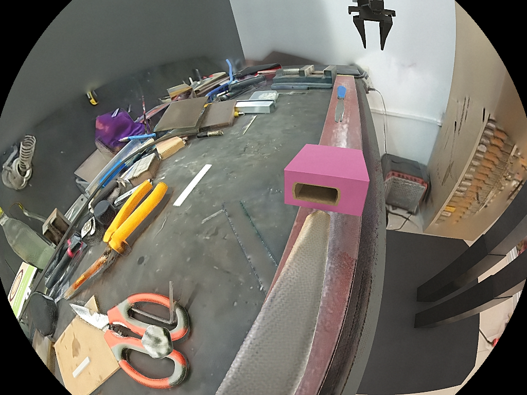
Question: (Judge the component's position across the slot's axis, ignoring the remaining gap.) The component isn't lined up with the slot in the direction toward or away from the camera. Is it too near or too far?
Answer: Too far

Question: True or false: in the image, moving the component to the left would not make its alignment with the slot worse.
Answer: True

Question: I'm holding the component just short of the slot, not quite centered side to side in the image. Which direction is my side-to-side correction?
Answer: Leftward.
